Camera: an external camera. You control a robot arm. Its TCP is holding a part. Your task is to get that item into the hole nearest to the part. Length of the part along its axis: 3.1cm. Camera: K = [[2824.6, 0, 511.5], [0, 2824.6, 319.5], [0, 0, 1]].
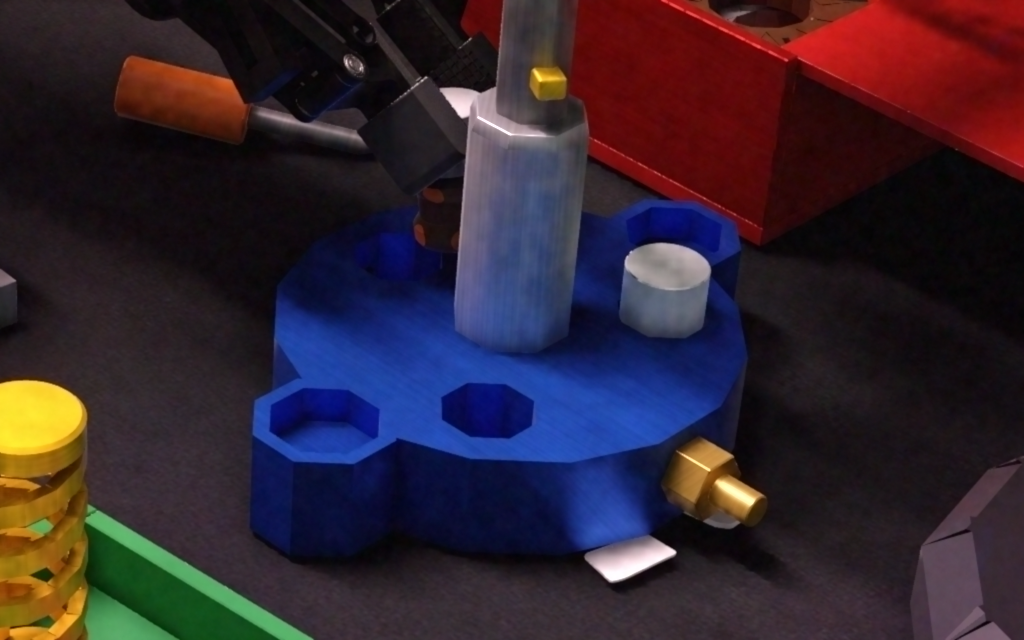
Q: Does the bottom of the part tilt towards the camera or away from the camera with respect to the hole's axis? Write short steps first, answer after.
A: If it were straight, the part would be seen about 58° from end-on
It's seen about 65° from end-on
Its top leans 65 - 58 = 7° away from the camera, so its bottom points towards the camera
So: Towards

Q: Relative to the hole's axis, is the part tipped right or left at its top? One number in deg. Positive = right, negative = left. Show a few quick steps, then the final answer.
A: Bottom at (457, 237)
10 mm back along its center line: (452, 194)
If it were straight, that would be at (460, 197)
The difference has a component of 7.5 px left
At about 4.7 px/mm, that's 7.5 / 4.7 = 1.6 mm
Its top leans asin(1.6 / 10) = 9° that way, so its bottom points right
So: -9
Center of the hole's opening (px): (398, 256)
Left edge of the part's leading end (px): (415, 240)
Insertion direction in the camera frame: [-0.08, 0.83, 0.55]
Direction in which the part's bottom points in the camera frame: [0.08, 0.89, 0.45]
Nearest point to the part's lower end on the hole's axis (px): (400, 234)
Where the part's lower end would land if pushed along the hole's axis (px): (455, 259)
